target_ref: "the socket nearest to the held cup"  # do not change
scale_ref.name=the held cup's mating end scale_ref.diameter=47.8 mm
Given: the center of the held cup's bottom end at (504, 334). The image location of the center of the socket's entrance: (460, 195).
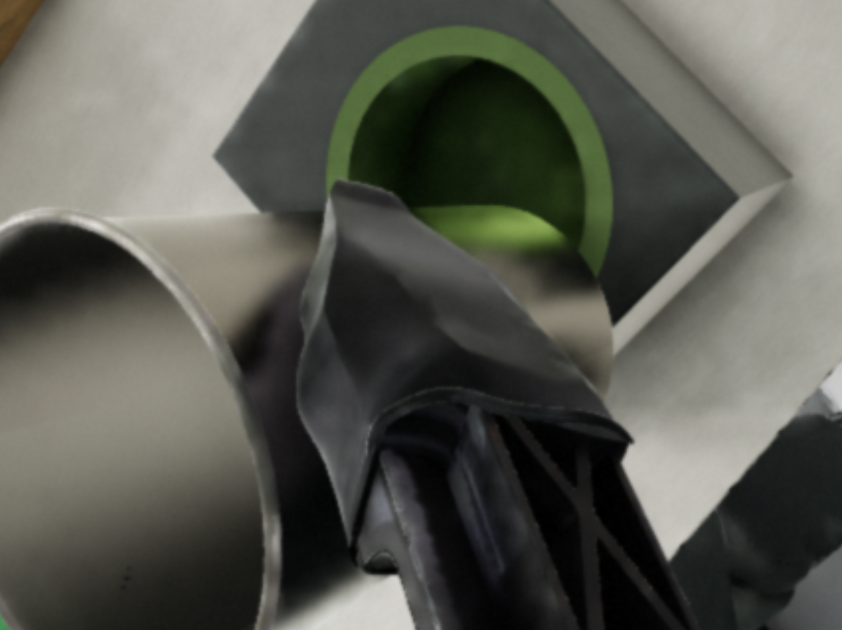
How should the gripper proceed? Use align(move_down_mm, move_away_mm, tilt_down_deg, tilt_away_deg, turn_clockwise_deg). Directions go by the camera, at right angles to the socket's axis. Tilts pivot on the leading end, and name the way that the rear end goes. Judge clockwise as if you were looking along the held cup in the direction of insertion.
align(-25.3, 5.1, 3, -6, 0)
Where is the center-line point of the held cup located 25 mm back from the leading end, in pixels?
(409, 366)
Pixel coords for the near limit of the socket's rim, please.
(577, 150)
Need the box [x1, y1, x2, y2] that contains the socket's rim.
[348, 55, 585, 329]
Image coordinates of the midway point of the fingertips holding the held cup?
(257, 374)
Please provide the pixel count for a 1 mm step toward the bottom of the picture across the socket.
5.6
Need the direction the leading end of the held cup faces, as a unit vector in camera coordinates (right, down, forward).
[0.56, -0.17, 0.81]
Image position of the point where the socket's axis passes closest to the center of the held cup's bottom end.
(431, 202)
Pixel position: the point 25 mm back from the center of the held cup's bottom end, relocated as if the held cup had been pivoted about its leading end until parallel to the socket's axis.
(425, 371)
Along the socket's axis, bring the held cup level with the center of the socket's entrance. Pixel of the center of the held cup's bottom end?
(530, 321)
